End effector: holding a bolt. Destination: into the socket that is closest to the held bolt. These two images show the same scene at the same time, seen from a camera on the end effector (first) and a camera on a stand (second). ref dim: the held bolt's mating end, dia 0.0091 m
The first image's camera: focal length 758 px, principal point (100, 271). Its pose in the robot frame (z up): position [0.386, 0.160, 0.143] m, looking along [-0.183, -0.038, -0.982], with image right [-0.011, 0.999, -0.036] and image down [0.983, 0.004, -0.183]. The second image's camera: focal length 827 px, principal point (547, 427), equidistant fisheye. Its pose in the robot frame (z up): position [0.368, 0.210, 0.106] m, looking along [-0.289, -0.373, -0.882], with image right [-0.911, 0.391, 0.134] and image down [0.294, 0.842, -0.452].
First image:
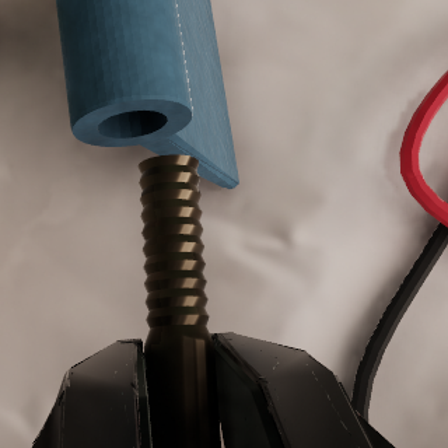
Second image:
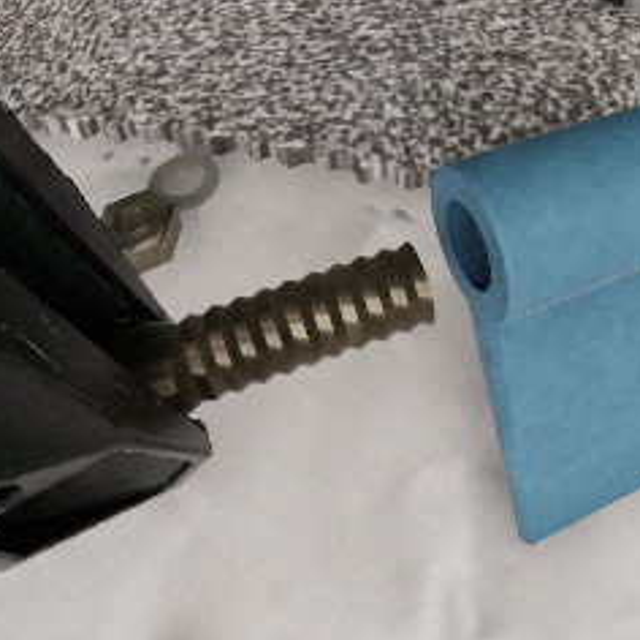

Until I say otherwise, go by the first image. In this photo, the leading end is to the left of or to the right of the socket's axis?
right
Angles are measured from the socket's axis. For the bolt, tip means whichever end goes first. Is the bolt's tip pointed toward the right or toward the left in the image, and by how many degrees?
Toward the right, 4°
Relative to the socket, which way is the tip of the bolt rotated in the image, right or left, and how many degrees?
Right, 4 degrees
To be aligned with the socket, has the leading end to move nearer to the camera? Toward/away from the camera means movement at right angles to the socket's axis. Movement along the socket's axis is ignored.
no
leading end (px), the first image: (168, 164)
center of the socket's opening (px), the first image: (132, 124)
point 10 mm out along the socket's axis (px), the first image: (141, 192)
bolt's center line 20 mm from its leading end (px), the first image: (177, 310)
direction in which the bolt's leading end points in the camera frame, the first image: [-0.04, -0.98, 0.18]
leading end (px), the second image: (418, 283)
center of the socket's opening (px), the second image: (467, 246)
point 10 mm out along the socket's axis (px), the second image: (377, 280)
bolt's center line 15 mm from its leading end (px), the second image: (266, 335)
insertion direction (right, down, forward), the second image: [0.85, -0.40, 0.34]
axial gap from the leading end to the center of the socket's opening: 7.4 mm
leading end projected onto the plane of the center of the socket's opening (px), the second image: (488, 257)
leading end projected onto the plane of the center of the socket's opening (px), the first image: (161, 113)
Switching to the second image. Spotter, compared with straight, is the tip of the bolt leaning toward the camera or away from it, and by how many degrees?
Toward the camera, 3°
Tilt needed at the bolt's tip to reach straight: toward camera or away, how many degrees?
Away, 3°
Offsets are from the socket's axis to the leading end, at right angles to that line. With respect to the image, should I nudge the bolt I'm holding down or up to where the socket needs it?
up
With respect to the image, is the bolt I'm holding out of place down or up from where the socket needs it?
down
